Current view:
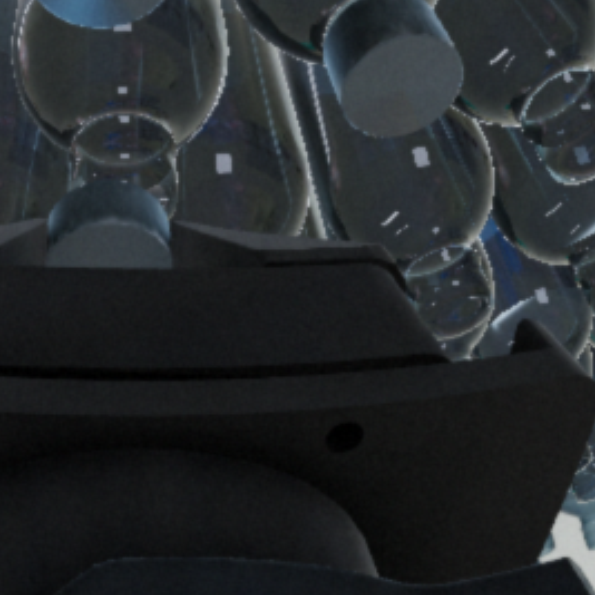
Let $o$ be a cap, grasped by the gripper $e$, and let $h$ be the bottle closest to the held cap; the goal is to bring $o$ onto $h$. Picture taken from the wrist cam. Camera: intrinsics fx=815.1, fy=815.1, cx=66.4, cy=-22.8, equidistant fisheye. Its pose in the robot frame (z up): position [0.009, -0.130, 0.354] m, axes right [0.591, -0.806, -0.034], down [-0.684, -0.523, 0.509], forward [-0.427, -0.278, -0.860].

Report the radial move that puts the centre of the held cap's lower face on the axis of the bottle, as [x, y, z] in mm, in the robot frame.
[5.6, -0.5, 0.0]
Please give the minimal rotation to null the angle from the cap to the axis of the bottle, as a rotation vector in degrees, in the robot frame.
[8, -11, 0]
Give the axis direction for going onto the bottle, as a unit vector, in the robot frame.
[0.00, 0.00, -1.00]
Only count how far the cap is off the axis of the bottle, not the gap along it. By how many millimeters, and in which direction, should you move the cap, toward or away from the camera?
4.0 mm toward the camera
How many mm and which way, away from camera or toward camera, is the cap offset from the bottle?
4.0 mm away from the camera.
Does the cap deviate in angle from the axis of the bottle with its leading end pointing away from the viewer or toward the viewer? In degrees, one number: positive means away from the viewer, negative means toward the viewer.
+14
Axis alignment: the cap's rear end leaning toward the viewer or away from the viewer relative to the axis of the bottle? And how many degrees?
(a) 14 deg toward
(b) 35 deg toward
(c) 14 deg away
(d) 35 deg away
a
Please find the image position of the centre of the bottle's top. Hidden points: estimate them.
(124, 203)
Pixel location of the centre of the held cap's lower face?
(107, 231)
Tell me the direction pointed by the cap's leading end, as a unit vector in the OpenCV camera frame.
[0.03, -0.29, 0.96]
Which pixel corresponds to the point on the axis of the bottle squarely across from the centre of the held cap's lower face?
(125, 219)
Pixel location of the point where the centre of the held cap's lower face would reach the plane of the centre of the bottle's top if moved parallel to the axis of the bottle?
(107, 215)
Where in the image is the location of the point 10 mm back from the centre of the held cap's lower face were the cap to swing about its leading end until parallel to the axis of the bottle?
(107, 264)
